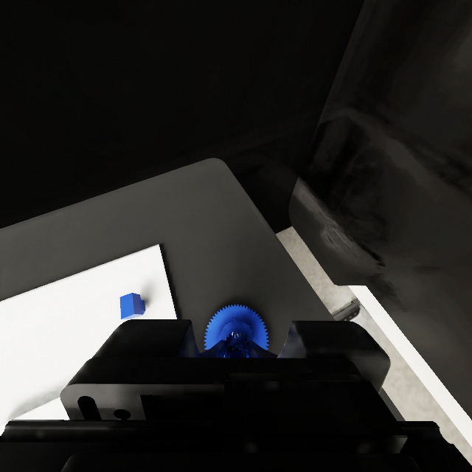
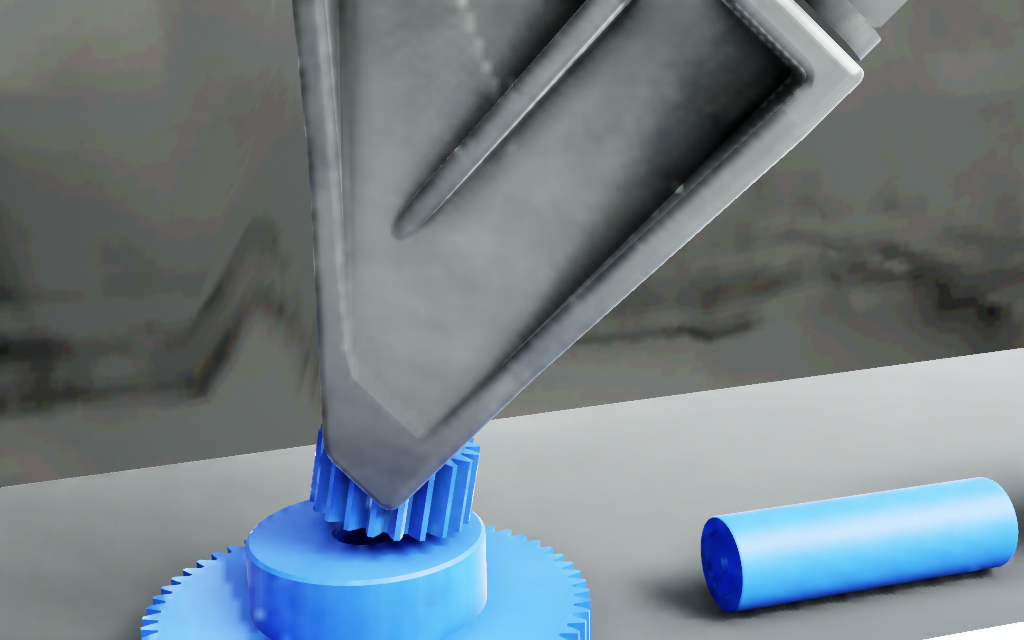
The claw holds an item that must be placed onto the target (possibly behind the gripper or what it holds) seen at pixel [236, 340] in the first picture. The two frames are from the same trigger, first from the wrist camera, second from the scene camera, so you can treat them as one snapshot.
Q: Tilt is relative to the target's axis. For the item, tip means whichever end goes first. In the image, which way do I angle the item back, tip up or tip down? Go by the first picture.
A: Tip down
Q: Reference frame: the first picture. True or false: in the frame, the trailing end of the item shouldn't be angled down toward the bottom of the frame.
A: True
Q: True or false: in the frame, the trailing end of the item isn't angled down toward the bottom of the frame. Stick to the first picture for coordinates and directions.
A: False
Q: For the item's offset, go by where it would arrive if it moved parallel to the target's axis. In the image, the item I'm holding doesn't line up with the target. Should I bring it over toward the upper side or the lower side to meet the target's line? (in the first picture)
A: upper
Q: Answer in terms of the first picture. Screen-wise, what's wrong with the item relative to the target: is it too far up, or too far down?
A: It's too far down on the screen.
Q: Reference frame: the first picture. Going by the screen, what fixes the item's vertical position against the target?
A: Bring it higher
